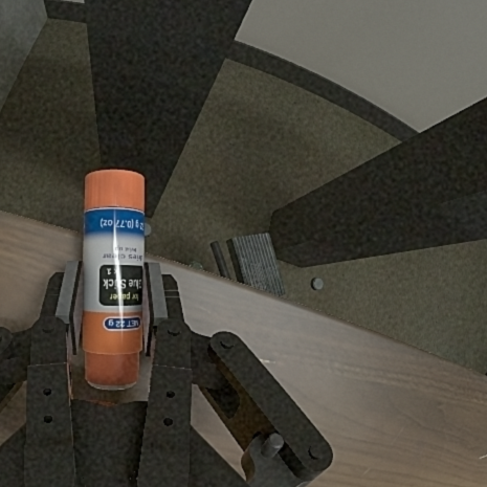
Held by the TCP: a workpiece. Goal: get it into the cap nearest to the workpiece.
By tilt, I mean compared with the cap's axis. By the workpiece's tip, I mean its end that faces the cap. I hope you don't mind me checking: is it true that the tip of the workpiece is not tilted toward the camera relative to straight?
Yes
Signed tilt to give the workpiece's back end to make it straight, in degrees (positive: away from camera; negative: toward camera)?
+4°
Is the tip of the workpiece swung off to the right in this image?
Yes.
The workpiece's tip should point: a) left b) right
a
